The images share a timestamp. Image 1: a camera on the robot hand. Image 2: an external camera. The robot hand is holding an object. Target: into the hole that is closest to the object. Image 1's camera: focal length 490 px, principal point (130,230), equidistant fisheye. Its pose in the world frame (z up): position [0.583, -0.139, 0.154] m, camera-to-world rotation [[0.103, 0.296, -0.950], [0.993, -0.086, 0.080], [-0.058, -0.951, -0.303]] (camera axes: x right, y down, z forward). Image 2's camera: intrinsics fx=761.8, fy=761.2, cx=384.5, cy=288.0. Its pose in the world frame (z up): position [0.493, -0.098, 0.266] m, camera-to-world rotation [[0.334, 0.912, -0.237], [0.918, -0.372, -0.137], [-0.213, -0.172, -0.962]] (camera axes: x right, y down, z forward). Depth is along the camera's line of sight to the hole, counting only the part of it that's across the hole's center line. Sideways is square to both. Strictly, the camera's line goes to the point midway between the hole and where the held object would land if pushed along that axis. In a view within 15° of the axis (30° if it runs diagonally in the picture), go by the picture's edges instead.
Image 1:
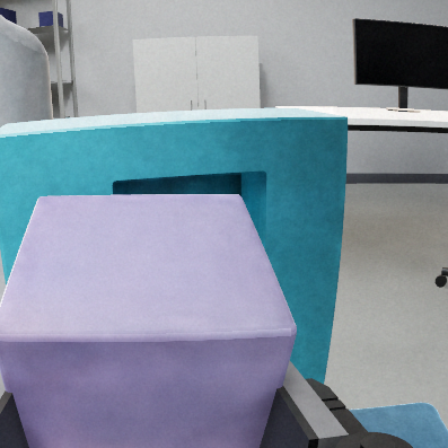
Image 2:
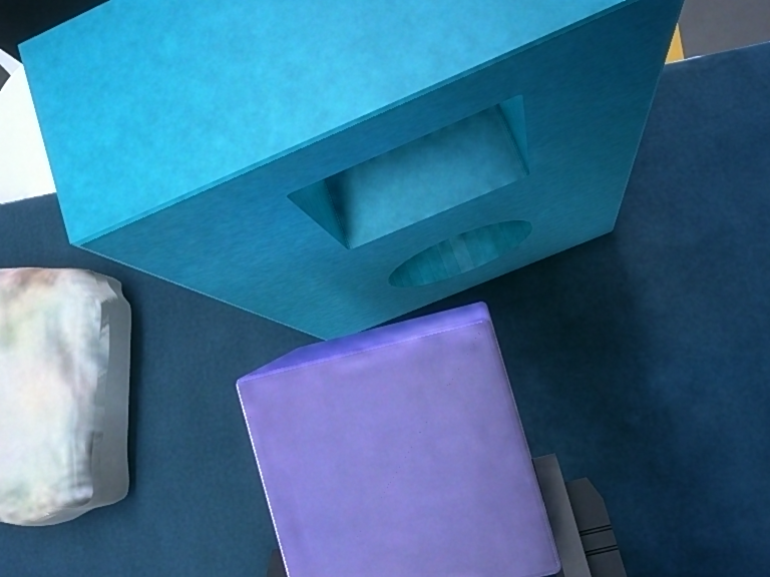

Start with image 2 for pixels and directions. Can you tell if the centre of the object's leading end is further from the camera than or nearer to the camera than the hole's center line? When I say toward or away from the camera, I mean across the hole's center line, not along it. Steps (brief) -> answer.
Image 2: leading end at (374,333), hole at (421,184)
Image 1: leading end at (140,275), hole at (193,249)
Let g be the gap along the axis, d the offset away from image 2's camera, and s the offset to the right in image 2
s ≈ -22.0 mm
In image 2 it looks 26.6 mm out along the axis: 0.94 g + 0.34 d + 0.02 s = 26.6
In image 1 it looks -15.9 mm across the axis (right is positive): -0.6 d + 0.8 s = -15.9
Solving: g = 29.8 mm, d = -2.8 mm
=> nearer
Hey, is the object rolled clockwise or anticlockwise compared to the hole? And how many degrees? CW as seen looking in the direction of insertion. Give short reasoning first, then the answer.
Across its leading end, its midline runs from (268,362) to (485,304)
Matched to the hole, that would run from (268,361) to (485,304)
So it's rolled about 1° clockwise
=> 1 deg clockwise
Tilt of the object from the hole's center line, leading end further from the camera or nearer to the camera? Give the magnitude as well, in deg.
14 deg nearer
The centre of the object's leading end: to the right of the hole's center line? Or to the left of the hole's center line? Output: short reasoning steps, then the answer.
Leading end at (374,333), hole at (421,184)
Gap along the axis ≈ 29.9 mm
Pushed straight in, it lands at (331,213)
Its miss has a component of 94.6 px to the left
Scale that way ≈ 4.31 px/mm
Offset = 94.6 / 4.31 = 21.9 mm
=> left
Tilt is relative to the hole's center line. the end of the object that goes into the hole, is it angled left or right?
right
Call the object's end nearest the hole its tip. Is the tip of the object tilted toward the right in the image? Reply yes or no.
yes
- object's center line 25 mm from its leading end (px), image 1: (141,339)
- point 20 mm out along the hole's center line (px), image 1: (208,271)
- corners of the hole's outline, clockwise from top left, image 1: (111,181), (266,170), (262,308), (121,324)
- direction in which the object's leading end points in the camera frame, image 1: [0.00, -0.52, 0.86]
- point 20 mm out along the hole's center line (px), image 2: (452,261)
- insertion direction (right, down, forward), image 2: [-0.33, -0.91, 0.24]
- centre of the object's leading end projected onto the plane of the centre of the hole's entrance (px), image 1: (129,240)
